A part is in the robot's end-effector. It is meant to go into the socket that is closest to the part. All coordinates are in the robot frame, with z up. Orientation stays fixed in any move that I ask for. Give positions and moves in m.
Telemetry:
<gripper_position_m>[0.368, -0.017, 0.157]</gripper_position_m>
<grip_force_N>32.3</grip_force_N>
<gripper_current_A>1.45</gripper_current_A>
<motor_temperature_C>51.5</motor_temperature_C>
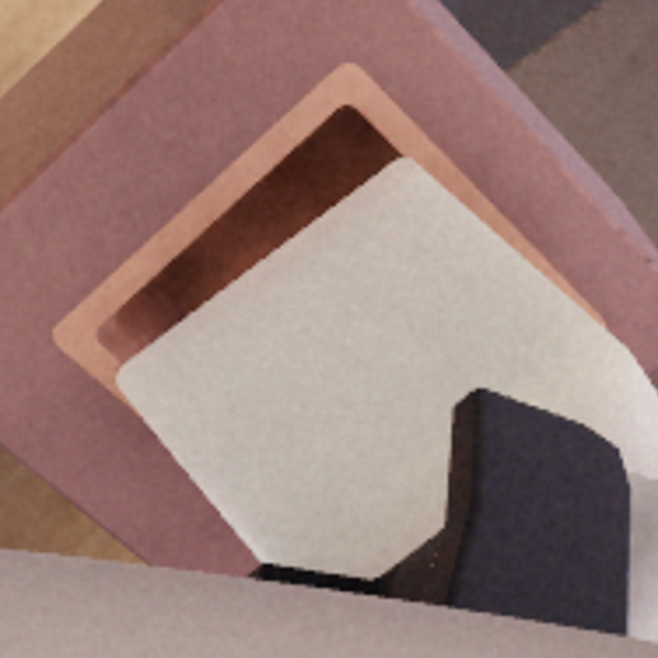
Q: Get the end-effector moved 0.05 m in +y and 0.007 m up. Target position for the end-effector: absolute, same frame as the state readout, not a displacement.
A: [0.368, 0.033, 0.164]
